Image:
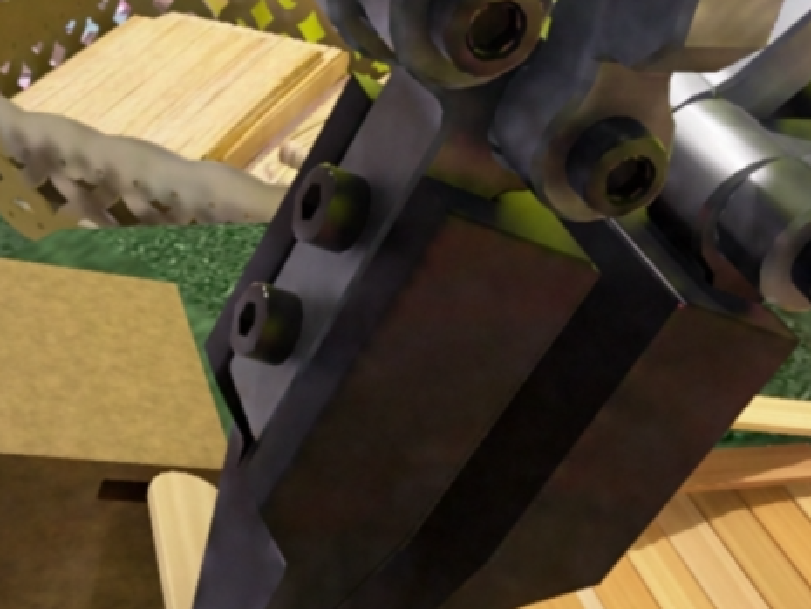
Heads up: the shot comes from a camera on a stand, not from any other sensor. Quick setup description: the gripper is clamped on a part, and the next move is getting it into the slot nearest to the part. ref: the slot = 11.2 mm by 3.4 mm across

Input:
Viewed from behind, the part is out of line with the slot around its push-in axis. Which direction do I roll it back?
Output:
Counterclockwise
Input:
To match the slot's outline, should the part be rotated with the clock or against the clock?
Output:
against
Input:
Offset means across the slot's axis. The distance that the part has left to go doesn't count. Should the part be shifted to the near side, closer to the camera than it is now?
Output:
No
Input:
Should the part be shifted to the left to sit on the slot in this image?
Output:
Yes
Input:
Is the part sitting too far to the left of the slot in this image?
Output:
No
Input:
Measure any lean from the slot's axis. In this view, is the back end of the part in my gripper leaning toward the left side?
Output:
Yes
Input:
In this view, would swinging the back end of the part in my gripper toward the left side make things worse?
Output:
Yes
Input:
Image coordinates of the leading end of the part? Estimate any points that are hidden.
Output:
[183, 478]
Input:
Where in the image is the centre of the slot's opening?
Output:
[145, 492]
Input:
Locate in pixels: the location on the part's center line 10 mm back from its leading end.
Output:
[195, 538]
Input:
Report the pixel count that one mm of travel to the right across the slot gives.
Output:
8.5
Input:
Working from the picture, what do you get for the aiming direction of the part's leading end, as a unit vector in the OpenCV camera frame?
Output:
[-0.22, -0.61, 0.76]
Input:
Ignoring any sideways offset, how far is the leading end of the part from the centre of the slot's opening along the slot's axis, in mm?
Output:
1.9 mm
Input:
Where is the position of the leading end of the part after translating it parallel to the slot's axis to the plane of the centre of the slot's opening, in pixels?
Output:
[180, 466]
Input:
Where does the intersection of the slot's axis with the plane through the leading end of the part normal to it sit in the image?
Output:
[147, 503]
